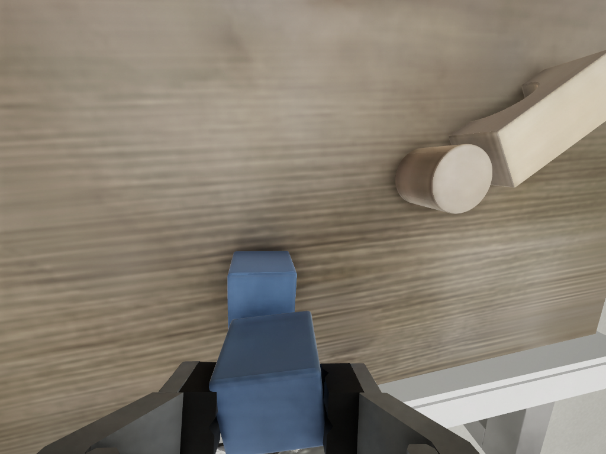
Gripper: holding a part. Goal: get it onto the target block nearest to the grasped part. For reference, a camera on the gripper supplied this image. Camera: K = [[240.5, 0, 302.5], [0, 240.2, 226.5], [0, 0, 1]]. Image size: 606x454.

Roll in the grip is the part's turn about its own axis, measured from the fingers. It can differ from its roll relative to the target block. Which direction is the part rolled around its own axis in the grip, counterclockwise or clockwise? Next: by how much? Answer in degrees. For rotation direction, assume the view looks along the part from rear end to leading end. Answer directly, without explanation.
9 deg counterclockwise
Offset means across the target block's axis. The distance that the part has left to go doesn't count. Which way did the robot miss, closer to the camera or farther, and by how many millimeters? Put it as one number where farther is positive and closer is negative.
+8.7 mm
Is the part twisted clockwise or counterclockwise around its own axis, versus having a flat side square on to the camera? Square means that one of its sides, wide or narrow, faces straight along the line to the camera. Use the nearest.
Counterclockwise
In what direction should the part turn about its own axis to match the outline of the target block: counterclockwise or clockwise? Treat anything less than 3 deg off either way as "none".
Clockwise
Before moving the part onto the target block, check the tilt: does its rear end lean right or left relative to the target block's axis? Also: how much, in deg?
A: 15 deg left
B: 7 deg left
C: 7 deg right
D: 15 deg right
B
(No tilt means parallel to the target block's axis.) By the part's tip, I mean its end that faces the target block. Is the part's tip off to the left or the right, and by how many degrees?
The right, 7°
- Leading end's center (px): [275, 344]
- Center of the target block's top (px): [262, 305]
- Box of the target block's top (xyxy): [226, 272, 297, 338]
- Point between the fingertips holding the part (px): [275, 381]
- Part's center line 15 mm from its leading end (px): [273, 379]
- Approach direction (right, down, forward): [-0.18, -0.26, 0.95]
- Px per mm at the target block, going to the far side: 2.1
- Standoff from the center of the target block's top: 13.4 mm
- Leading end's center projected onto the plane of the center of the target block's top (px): [273, 322]
